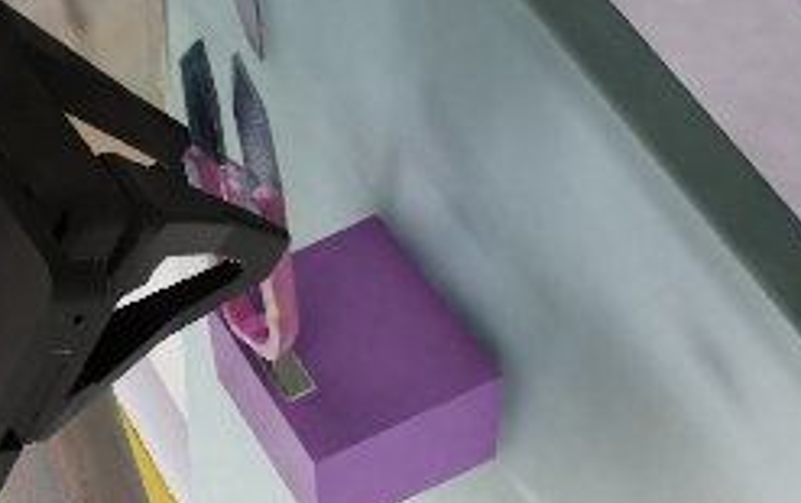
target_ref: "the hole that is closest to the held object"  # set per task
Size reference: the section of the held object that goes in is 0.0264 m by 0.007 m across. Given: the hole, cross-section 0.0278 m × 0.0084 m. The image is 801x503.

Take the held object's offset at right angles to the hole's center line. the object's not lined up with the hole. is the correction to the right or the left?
to the right
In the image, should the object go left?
No
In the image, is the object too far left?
Yes
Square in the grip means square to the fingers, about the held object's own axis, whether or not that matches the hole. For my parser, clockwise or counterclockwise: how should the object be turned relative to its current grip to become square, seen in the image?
clockwise
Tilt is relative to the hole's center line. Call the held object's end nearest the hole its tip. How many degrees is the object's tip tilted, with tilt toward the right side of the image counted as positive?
2°
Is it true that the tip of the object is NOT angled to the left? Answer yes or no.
yes
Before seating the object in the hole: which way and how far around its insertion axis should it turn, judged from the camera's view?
clockwise 16°
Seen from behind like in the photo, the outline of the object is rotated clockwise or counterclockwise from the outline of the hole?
counterclockwise
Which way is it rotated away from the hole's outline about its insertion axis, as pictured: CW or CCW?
CCW
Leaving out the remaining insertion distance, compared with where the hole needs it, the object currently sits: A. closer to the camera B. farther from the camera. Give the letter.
A
